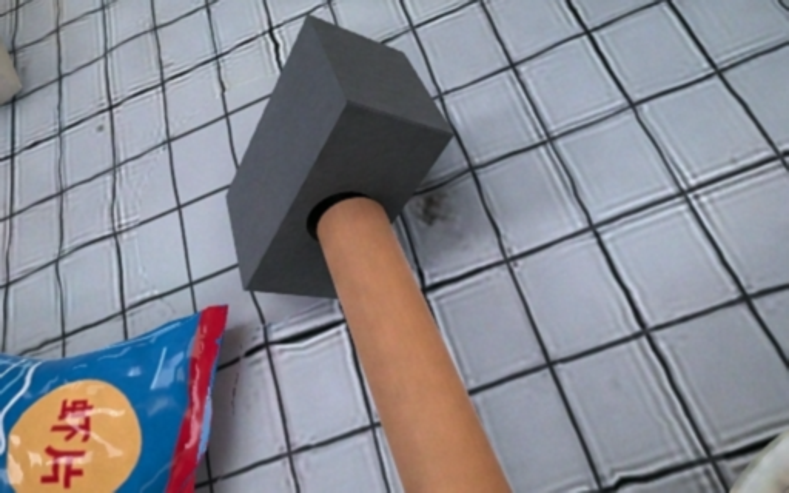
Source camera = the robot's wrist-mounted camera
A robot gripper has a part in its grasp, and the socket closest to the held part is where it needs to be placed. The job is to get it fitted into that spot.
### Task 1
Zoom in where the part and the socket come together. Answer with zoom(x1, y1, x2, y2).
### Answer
zoom(160, 110, 520, 470)
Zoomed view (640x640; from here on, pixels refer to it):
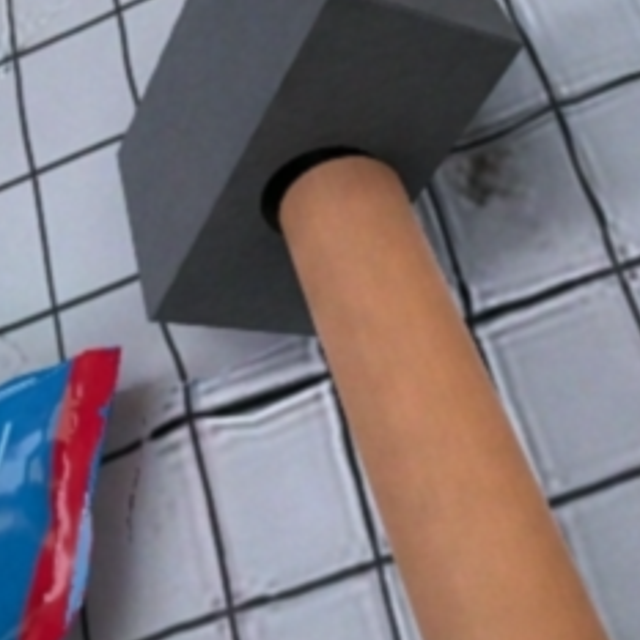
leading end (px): [340, 201]
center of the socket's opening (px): [324, 195]
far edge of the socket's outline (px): [339, 234]
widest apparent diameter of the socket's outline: 131 px
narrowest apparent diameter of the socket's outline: 88 px
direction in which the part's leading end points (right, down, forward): [-0.32, -0.72, 0.61]
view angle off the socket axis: 47.4°
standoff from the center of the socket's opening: 1.3 mm
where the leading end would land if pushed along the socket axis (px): [338, 197]
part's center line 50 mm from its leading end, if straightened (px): [413, 397]

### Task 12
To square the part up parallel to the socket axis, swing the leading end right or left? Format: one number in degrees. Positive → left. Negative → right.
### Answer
-0.9

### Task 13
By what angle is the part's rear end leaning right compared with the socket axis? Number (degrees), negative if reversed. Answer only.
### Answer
0.9

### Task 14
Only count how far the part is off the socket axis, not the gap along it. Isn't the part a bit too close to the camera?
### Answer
No

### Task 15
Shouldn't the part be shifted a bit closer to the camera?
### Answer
Yes

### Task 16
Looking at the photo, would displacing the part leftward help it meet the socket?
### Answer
Yes

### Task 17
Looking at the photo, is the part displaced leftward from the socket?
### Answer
No
